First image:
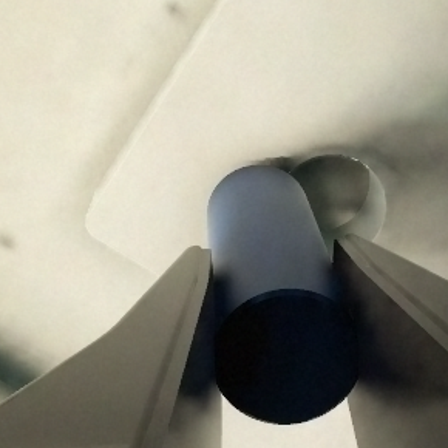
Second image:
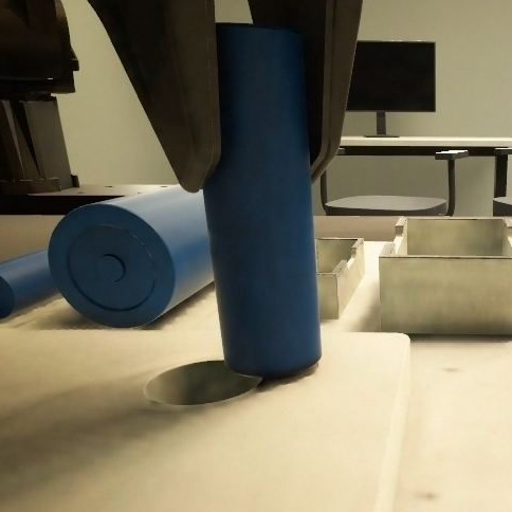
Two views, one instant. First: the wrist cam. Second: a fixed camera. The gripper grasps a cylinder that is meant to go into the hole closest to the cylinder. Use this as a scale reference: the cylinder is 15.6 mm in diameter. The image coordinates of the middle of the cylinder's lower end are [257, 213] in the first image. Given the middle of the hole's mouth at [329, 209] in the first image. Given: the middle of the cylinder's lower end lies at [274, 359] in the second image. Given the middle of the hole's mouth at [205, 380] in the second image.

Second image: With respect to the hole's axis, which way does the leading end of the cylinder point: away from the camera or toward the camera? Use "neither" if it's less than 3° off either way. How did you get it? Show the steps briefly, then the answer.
If it were straight, the cylinder would be seen about 69° from end-on
It's seen about 68° from end-on
Its tail end leans 69 - 68 = 1° toward the camera, so its leading end points away from the camera
Answer: neither
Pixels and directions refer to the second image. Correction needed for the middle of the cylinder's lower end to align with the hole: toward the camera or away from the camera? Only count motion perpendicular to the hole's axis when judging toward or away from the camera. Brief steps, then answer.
The second image: leading end at [274, 359], hole at [205, 380]
The first image: leading end at [257, 213], hole at [329, 209]
Let g be the gap along the axis, d the offset away from the second image's camera, and s the offset to the right in the second image
s ≈ 10.8 mm
In the second image it looks 1.7 mm out along the axis: 0.93 g + 0.38 d - 0.02 s = 1.7
In the first image it looks -3.6 mm out along the axis: 0.35 g + 0.76 d - 0.56 s = -3.6
Solving: g = 0.9 mm, d = 2.8 mm
Answer: toward
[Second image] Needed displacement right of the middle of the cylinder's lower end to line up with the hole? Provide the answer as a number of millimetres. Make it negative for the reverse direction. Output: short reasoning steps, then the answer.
Leading end at [274, 359], hole at [205, 380]
Gap along the axis ≈ 1.0 mm
Pushed straight in, it lands at [274, 365]
Its miss has a component of 70.5 px right
Scale that way ≈ 6.53 px/mm
Offset = 70.5 / 6.53 = 10.8 mm
Answer: -10.8
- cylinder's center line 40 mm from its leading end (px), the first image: [280, 323]
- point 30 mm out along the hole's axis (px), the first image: [361, 287]
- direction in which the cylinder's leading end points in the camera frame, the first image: [-0.04, -0.36, 0.93]
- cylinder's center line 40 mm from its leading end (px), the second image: [250, 100]
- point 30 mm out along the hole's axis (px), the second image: [178, 183]
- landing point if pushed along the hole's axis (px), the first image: [257, 211]
